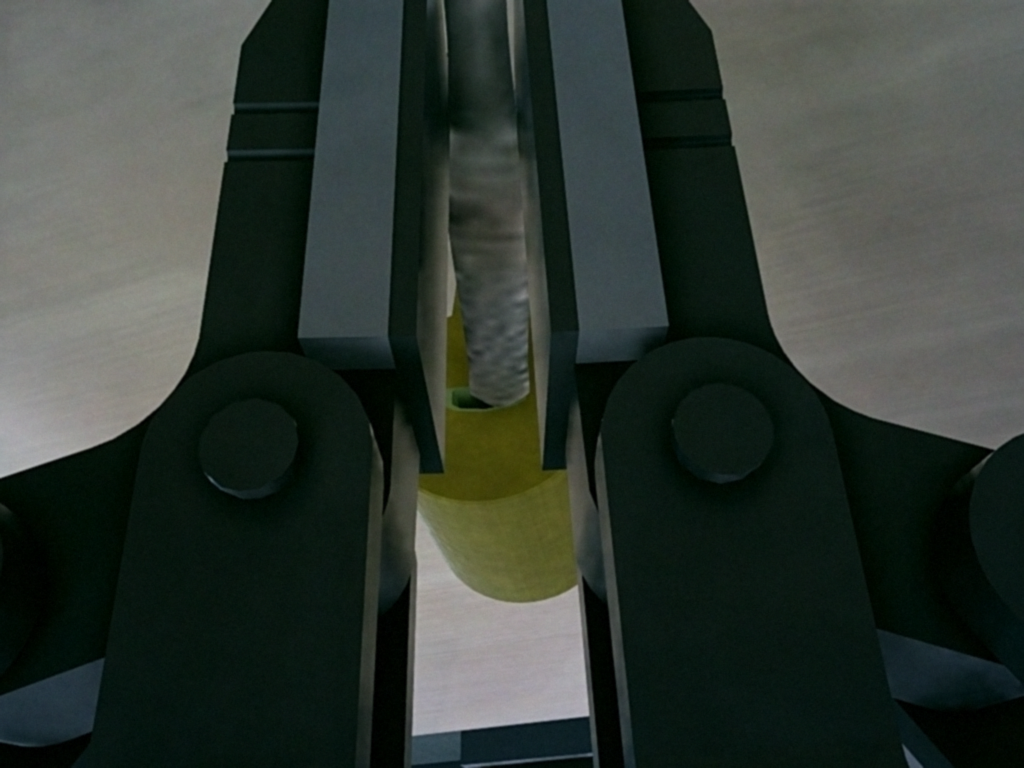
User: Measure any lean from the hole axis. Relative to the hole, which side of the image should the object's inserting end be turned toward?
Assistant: Right
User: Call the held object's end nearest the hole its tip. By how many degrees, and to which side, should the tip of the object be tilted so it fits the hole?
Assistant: 5° to the right
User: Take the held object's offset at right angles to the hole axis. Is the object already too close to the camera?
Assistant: Yes
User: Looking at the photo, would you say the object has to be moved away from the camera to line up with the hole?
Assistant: Yes
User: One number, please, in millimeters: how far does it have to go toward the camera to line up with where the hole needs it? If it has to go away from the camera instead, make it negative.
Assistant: -3.1 mm
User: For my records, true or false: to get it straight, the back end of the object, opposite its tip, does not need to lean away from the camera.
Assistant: False
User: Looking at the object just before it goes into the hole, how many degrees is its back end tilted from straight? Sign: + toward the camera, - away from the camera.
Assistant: +13°
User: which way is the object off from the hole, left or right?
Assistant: right
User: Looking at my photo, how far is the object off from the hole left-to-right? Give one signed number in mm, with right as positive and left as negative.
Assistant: +2.3 mm
